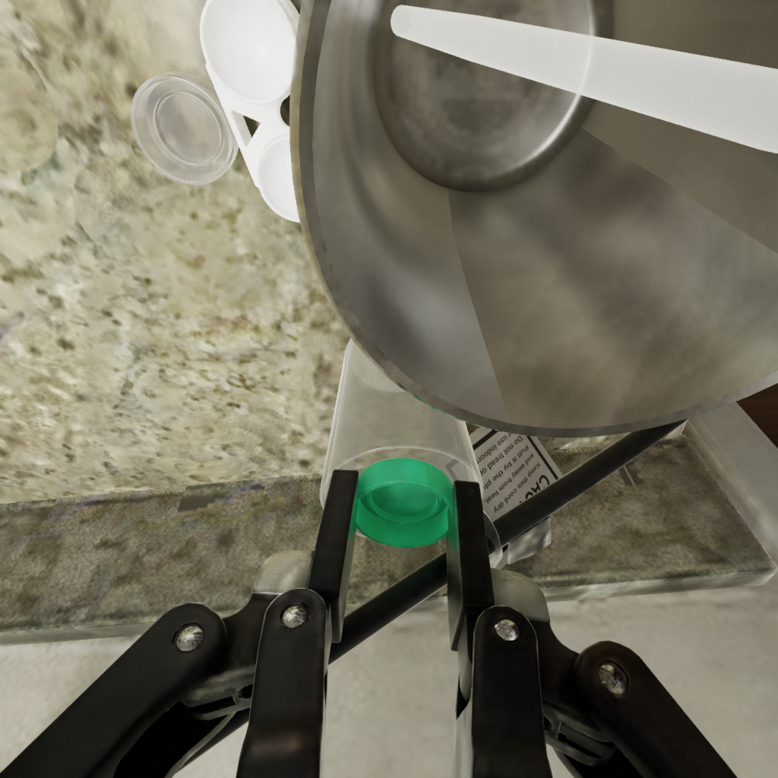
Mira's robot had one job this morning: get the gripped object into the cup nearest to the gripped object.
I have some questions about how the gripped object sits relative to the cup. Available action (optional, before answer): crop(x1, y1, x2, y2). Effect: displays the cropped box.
crop(300, 350, 580, 630)
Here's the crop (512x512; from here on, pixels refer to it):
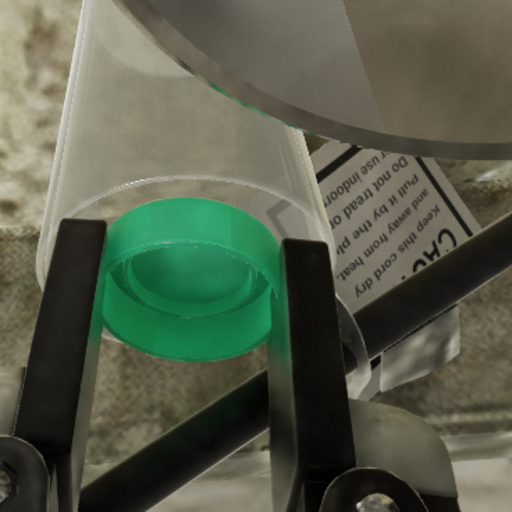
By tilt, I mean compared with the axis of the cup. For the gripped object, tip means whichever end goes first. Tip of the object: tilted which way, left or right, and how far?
5° to the right
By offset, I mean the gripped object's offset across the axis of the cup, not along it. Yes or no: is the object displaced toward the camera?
Yes
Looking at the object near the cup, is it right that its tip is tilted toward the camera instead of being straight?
No
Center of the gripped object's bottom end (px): (190, 258)
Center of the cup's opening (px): (186, 273)
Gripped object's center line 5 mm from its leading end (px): (189, 283)
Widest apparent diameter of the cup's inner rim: 283 px
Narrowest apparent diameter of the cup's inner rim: 165 px
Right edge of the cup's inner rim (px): (328, 265)
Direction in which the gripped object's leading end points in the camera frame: [0.07, -0.60, 0.79]
